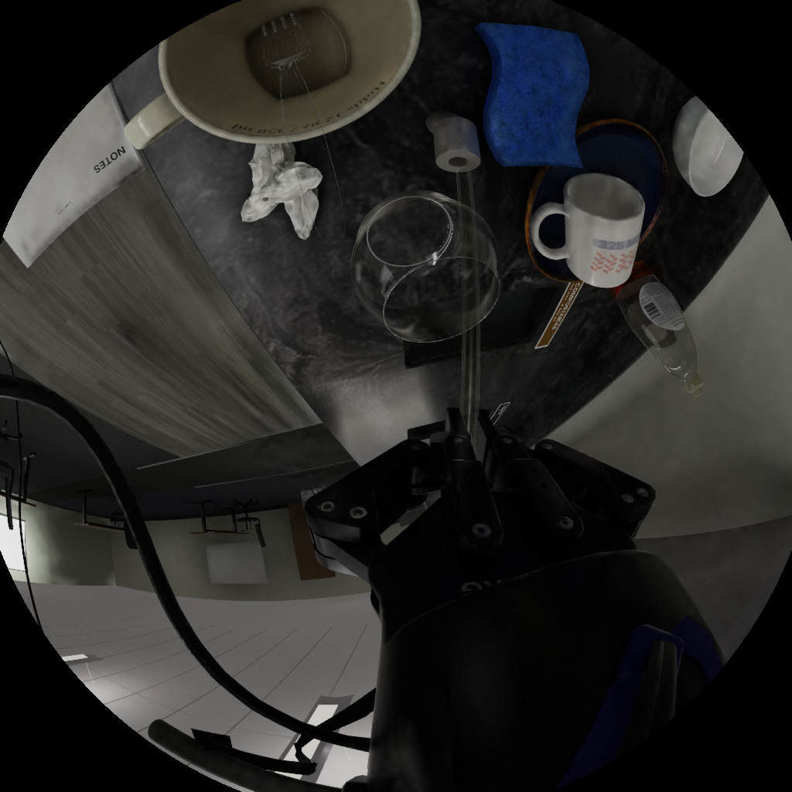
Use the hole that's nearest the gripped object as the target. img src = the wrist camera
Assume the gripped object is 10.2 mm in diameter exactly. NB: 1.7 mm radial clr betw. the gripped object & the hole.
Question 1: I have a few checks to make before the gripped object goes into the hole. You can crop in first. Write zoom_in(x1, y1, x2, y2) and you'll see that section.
zoom_in(410, 130, 510, 230)
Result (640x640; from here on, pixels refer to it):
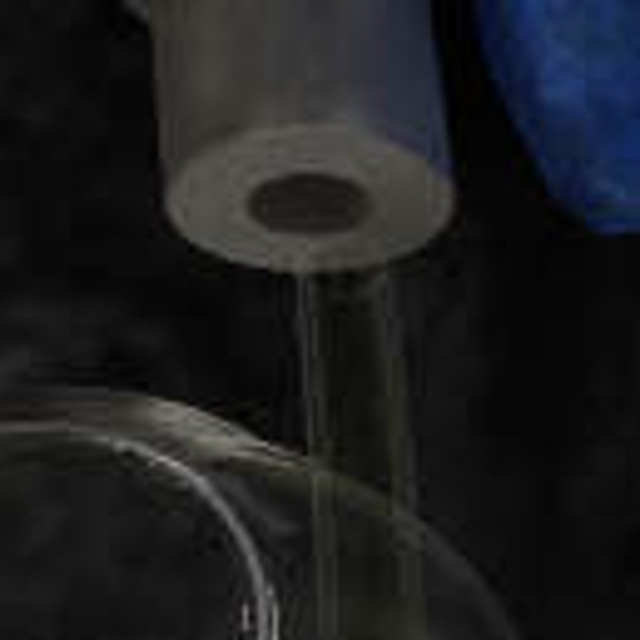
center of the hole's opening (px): (310,205)
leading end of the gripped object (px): (342,268)
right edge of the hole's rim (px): (374,204)
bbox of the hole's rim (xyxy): [245, 173, 374, 236]
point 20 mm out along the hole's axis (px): (323,357)
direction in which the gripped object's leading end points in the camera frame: [0.03, -1.00, -0.02]
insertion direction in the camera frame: [-0.01, -0.97, -0.22]
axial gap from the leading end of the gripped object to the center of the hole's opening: 7.3 mm
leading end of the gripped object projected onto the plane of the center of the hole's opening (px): (337,215)
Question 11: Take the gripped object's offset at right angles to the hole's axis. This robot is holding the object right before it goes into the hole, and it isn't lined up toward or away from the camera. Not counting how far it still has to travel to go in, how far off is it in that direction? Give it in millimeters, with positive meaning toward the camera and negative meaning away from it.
-2.2 mm
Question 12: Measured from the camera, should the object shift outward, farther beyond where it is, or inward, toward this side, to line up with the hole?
Inward
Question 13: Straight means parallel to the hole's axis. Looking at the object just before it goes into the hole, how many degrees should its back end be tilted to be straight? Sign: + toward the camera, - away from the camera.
-12°
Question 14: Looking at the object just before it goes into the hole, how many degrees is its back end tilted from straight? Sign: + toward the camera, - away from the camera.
+12°
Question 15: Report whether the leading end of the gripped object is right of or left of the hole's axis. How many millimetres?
right, 2.8 mm
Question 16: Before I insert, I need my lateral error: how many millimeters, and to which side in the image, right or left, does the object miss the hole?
2.8 mm, right
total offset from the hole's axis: 3.6 mm
